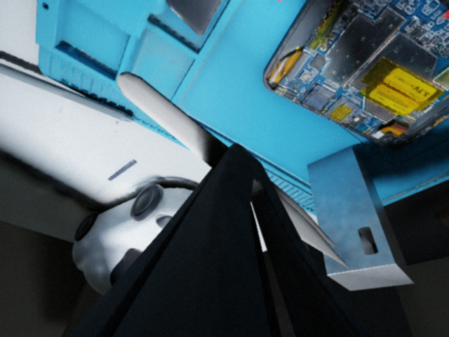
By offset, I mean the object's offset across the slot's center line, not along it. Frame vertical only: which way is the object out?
Toward the bottom

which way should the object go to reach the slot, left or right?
right

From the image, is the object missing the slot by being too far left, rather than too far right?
Yes

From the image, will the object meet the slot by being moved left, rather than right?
No

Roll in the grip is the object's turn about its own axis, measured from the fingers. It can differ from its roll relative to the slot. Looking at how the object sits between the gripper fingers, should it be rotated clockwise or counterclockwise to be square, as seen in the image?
Clockwise

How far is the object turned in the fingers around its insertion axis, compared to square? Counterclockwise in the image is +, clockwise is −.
15°

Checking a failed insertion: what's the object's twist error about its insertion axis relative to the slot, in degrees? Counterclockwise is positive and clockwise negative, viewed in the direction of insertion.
18°

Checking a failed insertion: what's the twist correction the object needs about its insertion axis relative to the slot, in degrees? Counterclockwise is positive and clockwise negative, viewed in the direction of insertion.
-18°

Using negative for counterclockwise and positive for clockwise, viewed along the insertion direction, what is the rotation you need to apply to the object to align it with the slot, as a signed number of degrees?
+18°
